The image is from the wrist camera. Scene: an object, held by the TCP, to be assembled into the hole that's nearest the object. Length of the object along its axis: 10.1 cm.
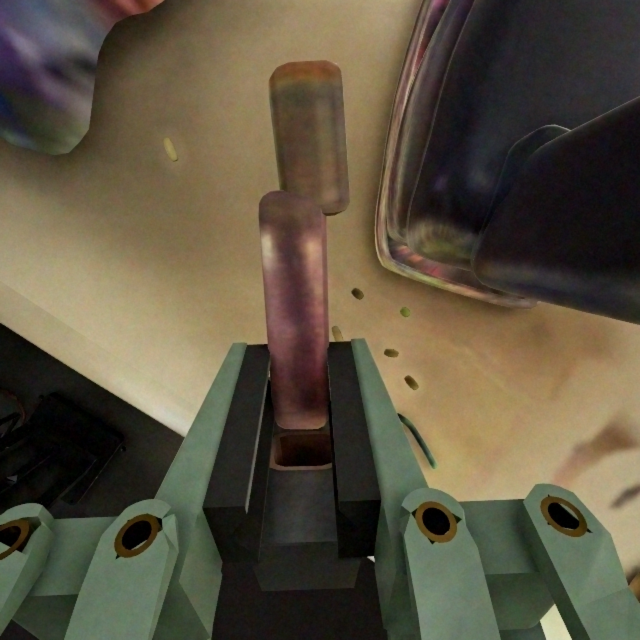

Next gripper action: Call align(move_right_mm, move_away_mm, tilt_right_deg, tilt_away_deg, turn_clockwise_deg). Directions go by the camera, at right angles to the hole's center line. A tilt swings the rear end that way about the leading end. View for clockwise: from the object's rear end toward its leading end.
align(-0.1, -2.1, 0, -23, 0)
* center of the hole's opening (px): [305, 449]
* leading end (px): [304, 425]
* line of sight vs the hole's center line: 30°
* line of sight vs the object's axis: 57°
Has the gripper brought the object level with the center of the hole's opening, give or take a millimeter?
no
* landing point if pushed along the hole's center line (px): [305, 444]
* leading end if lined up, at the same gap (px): [304, 431]
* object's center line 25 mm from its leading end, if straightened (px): [301, 373]
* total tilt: 23°
